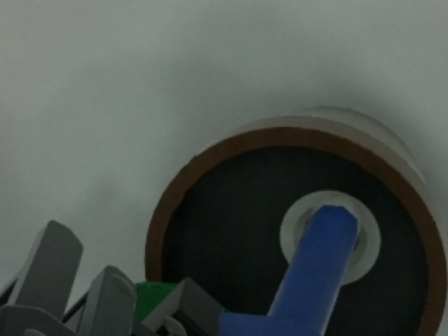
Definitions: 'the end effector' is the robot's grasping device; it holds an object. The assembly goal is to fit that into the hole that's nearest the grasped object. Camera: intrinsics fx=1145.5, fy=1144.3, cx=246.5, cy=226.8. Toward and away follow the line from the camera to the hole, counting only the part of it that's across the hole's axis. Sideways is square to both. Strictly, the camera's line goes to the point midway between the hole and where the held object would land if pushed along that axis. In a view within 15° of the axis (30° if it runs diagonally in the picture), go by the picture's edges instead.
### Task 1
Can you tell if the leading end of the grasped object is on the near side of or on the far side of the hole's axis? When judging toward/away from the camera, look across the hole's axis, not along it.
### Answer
Near side
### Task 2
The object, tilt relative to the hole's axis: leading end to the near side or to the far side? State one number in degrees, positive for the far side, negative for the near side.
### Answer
-10.6
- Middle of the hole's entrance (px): [329, 239]
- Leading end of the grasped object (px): [340, 211]
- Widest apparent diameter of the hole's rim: 70 px
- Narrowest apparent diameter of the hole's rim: 64 px
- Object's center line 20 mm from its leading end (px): [321, 257]
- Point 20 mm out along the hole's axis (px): [315, 271]
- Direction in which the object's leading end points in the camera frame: [0.25, -0.48, 0.84]
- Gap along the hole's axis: 0.13 cm
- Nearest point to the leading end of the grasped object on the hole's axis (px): [328, 241]
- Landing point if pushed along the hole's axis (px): [340, 209]
